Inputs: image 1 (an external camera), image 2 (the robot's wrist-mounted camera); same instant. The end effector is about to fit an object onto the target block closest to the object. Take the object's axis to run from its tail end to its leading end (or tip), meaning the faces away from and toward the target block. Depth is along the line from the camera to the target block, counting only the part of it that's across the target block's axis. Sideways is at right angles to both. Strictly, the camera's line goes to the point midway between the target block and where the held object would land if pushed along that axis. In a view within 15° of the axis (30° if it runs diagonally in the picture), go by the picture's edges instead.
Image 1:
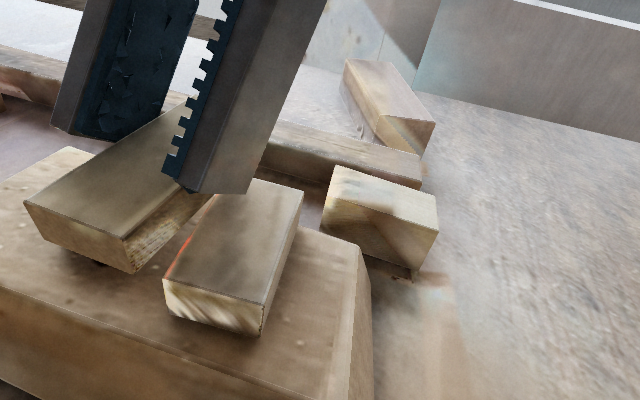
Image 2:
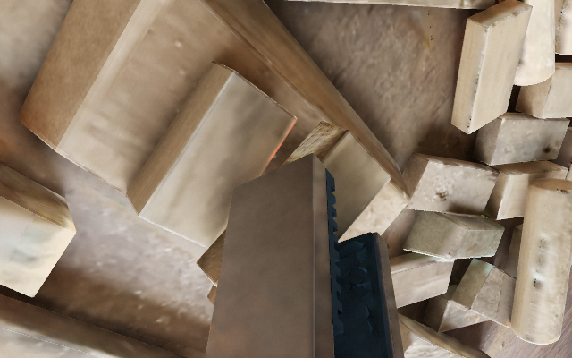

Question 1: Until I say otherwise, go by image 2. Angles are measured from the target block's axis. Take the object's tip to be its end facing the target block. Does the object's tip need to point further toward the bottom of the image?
No
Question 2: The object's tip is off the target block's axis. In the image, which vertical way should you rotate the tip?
Up
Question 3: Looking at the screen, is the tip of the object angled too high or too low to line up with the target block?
Too low
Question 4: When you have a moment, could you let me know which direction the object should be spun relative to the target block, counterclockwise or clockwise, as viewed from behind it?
Counterclockwise
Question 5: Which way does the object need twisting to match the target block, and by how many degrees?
Counterclockwise, 14°
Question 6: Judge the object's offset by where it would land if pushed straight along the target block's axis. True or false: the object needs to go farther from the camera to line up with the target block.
False
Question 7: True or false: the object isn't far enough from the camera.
False
